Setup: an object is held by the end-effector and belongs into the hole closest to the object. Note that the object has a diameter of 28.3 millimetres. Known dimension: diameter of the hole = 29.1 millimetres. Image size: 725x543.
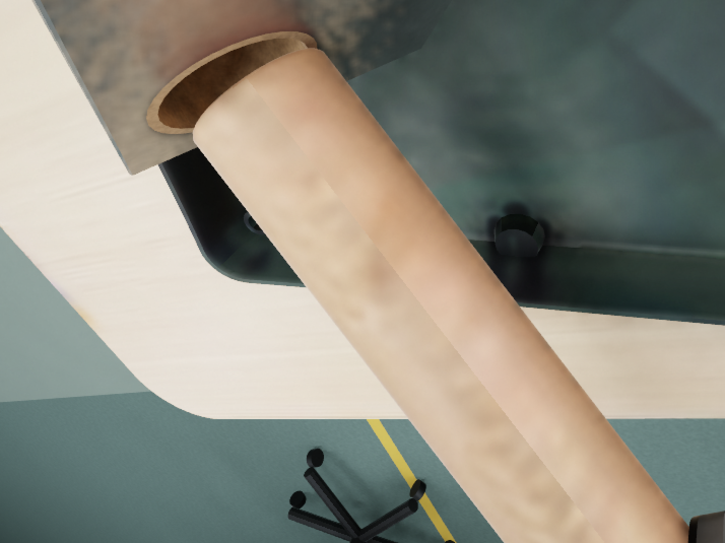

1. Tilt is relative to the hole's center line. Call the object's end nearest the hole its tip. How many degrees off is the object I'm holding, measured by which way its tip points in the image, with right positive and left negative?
-7°
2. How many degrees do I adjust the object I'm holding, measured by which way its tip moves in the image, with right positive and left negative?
7°
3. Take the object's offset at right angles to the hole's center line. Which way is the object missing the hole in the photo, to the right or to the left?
It's missing it to the right.
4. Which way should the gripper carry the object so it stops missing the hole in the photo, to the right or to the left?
It should carry it to the left.
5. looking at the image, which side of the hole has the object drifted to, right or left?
right
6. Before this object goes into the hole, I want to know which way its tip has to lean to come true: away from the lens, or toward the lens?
Away from the lens
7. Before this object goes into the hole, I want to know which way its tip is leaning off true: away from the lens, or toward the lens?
Toward the lens
